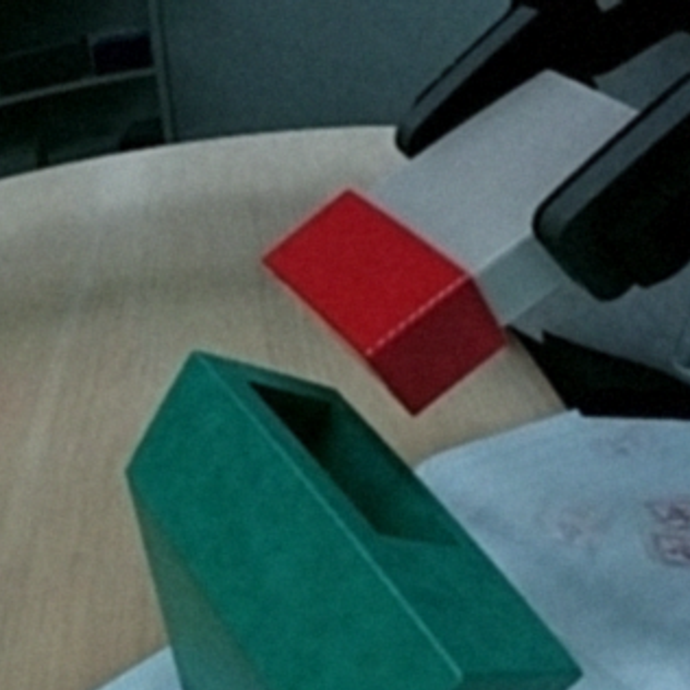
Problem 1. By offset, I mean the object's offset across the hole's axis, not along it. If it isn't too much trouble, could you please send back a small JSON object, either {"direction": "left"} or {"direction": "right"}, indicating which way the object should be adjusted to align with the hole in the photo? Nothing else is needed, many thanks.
{"direction": "right"}

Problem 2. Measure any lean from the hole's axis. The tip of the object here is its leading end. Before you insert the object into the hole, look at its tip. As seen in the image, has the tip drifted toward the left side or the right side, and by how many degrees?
The left side, 14.1 degrees

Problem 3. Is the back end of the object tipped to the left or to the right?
right

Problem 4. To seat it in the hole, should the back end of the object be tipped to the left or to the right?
left

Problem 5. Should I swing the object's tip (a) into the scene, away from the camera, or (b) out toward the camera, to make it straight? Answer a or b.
a

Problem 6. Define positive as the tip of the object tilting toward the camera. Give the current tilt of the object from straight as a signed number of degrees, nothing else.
15.3

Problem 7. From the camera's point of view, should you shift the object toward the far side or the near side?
The near side
